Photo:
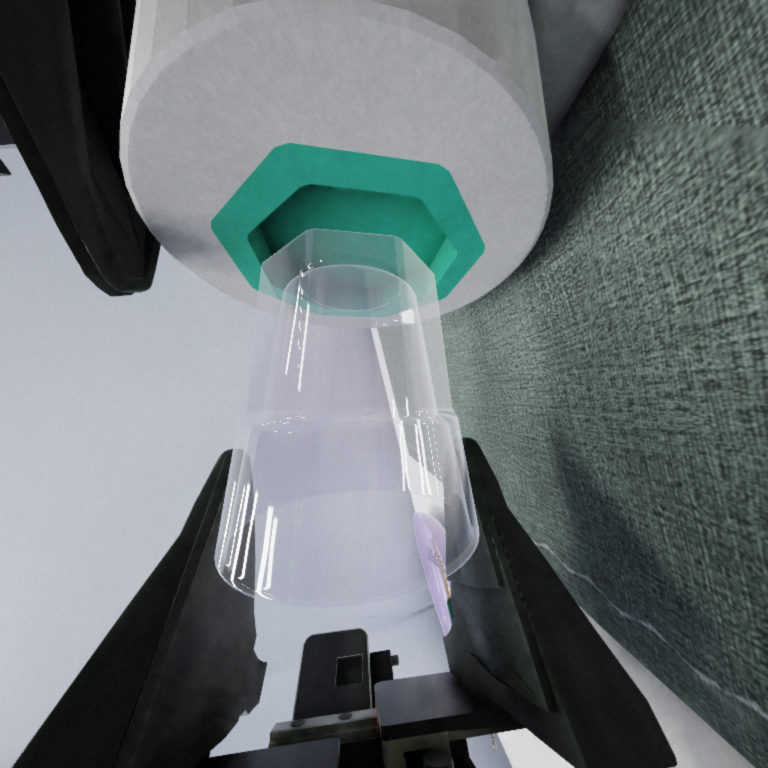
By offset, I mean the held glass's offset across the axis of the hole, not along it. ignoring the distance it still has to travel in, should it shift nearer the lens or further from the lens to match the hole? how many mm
nearer the lens, 8.0 mm

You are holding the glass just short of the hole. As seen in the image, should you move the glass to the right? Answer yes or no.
Yes

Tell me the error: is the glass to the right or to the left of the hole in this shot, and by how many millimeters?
To the left, 2.1 millimeters
